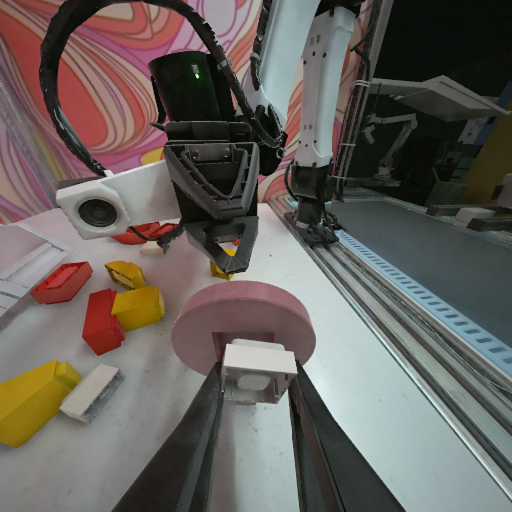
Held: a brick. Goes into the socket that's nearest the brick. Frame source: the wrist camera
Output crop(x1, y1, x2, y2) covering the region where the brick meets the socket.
crop(170, 260, 340, 430)
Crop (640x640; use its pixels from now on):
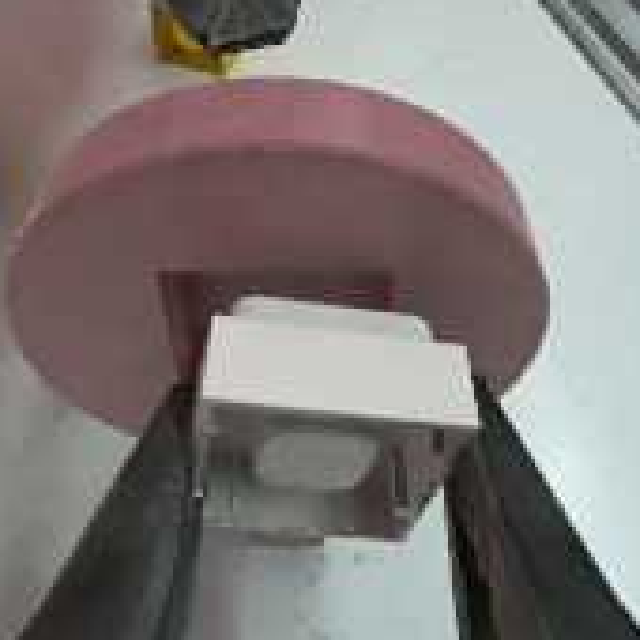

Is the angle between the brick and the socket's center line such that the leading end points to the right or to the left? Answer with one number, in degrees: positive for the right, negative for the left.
-0.4

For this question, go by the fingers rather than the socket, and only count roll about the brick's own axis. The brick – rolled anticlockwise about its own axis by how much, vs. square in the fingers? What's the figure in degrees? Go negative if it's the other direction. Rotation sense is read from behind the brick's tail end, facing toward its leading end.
-12.0

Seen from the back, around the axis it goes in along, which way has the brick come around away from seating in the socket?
Clockwise

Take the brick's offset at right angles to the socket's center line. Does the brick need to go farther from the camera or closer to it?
Farther from the camera, by 4.6 mm.

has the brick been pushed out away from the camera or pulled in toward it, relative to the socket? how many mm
pulled in toward the camera, 4.6 mm
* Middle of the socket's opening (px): [277, 338]
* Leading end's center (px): [314, 361]
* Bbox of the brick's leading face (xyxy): [205, 290, 436, 420]
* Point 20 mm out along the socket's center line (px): [268, 496]
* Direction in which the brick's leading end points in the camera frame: [-0.01, -0.52, 0.86]
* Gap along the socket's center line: 5.7 mm
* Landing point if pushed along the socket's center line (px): [315, 322]
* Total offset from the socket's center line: 7.1 mm
